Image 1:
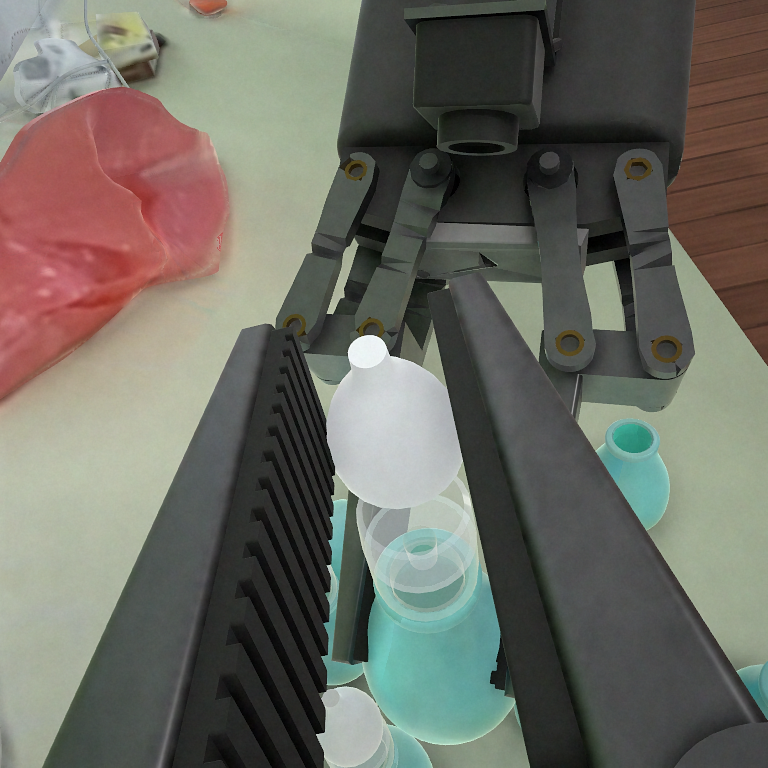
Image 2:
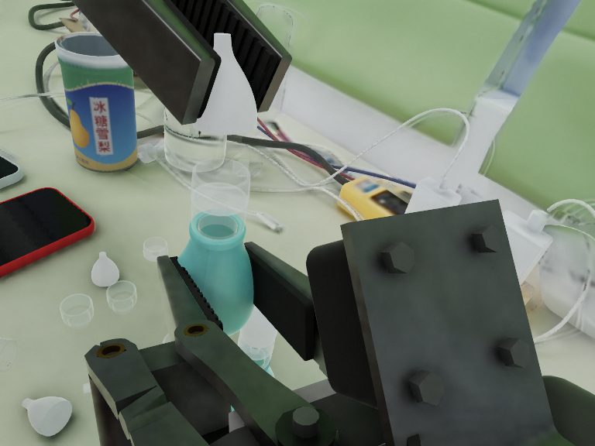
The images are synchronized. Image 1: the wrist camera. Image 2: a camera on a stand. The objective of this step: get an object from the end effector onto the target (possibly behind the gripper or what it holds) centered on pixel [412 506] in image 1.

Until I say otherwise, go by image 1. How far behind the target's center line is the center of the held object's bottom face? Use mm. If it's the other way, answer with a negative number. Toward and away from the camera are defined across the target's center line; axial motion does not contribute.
0
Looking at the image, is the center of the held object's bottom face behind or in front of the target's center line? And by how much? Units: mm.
0 mm
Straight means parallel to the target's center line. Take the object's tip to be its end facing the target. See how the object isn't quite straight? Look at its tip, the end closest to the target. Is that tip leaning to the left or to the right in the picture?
Right
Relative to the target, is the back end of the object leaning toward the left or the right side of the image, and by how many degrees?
Toward the left side, 2 degrees
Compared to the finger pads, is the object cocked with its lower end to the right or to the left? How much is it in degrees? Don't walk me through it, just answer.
2 deg left
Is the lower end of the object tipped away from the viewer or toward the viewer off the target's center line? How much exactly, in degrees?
12 deg away
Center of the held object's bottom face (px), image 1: (399,446)
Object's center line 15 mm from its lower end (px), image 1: (382,397)
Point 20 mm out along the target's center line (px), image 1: (395,431)
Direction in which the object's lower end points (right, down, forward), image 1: [0.16, 0.50, 0.85]
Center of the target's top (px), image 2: (221,171)
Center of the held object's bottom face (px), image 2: (224,125)
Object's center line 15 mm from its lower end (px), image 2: (223,75)
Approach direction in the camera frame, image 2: [-0.18, 0.77, 0.62]
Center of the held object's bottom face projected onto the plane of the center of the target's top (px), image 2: (221,171)
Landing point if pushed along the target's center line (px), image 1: (413,508)
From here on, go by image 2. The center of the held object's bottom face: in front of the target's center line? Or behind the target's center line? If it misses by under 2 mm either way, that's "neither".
neither
